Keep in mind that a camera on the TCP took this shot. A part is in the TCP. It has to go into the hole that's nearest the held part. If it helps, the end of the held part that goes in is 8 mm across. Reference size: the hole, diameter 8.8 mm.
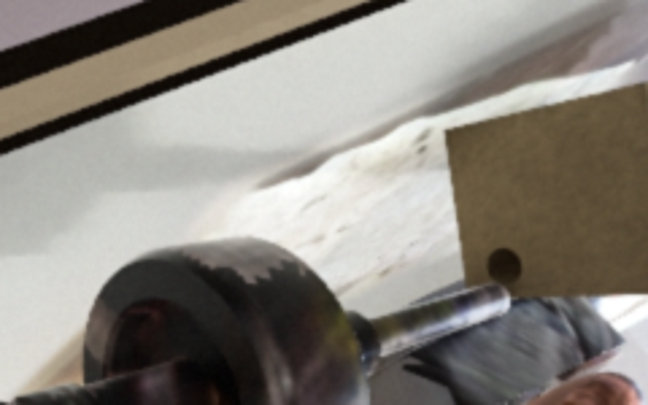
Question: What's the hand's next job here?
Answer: Tilt the part's tail end 5.2° away from the camera, pivoting on its leading end. Shift the part 0.67 cm up in the image and 0.43 cm toward the camera. Then push it straight in.
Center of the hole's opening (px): [504, 266]
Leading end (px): [495, 298]
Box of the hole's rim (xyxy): [487, 247, 522, 285]
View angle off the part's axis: 28.6°
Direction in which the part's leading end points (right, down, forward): [0.76, -0.15, 0.63]
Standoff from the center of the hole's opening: 0.08 cm
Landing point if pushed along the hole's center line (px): [497, 298]
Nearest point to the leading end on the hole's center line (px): [502, 267]
